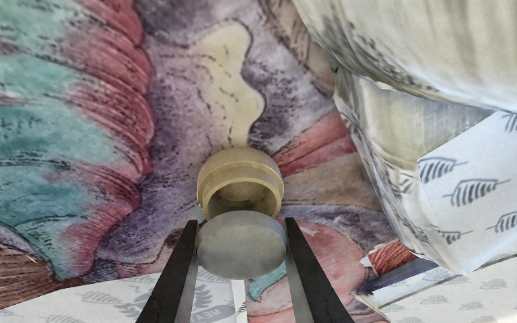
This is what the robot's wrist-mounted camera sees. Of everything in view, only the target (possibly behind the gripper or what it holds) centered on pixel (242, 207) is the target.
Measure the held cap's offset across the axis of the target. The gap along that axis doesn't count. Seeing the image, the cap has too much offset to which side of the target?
The left

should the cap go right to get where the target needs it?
yes

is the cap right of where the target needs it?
no

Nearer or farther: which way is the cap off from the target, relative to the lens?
Farther

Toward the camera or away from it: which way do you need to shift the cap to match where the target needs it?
Toward

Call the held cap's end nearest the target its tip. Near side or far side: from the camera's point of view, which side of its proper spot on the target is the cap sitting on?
Far side

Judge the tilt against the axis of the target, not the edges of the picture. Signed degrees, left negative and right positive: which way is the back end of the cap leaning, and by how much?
-3°
